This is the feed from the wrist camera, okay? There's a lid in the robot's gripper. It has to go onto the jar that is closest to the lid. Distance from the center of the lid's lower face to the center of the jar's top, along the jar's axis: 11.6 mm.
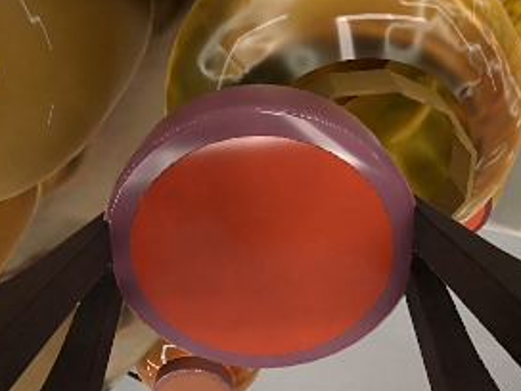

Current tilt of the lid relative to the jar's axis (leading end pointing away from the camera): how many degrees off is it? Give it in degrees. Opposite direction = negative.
7
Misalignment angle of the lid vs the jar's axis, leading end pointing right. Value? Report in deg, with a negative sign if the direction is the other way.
-1
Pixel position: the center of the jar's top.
(365, 185)
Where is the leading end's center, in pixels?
(260, 215)
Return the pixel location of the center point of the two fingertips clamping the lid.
(260, 214)
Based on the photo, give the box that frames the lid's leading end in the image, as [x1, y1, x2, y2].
[122, 84, 399, 322]
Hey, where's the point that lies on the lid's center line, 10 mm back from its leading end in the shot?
(261, 240)
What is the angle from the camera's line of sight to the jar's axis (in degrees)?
41
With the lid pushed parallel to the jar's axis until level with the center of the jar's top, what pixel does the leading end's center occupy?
(260, 186)
